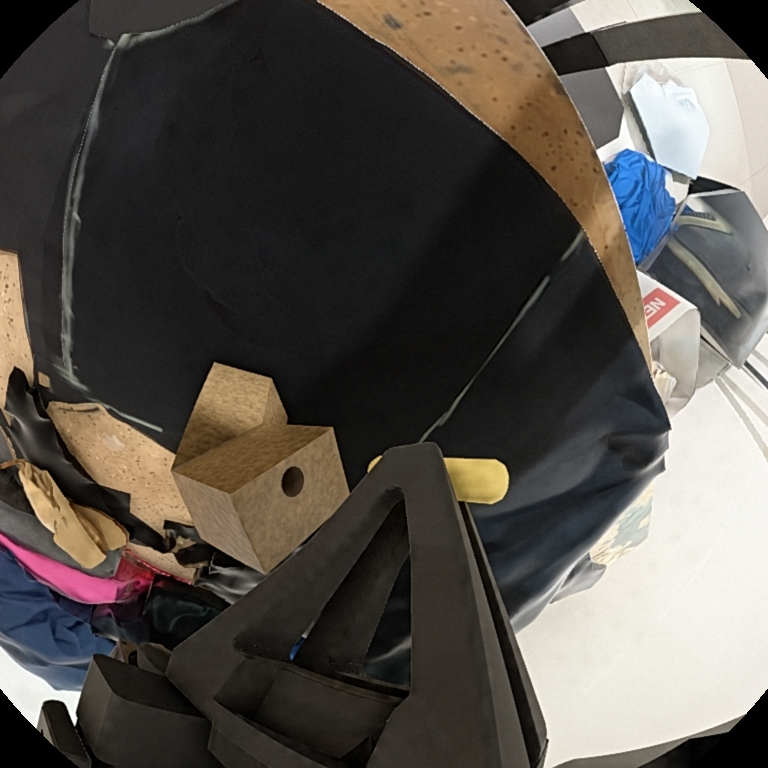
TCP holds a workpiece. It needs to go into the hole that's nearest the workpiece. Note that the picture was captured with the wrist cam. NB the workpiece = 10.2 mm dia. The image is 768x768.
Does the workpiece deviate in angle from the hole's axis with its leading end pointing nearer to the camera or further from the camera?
further

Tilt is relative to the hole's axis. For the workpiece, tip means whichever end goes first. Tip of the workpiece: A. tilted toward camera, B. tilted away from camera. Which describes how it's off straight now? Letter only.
B

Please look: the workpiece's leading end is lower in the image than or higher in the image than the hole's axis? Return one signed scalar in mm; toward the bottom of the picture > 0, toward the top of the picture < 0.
-7.5

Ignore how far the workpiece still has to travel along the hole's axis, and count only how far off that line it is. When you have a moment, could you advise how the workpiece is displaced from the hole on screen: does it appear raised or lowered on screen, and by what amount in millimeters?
Raised, 7.5 mm
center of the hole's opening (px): (293, 481)
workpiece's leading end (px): (373, 471)
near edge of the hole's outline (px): (281, 480)
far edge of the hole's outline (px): (304, 483)
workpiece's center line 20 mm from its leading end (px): (434, 477)
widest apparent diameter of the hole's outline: 31 px
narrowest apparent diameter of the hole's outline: 22 px
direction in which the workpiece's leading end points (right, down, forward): [-0.79, 0.07, 0.61]
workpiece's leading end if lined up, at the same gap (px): (371, 496)
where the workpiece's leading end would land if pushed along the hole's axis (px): (295, 460)
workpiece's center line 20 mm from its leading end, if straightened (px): (438, 477)
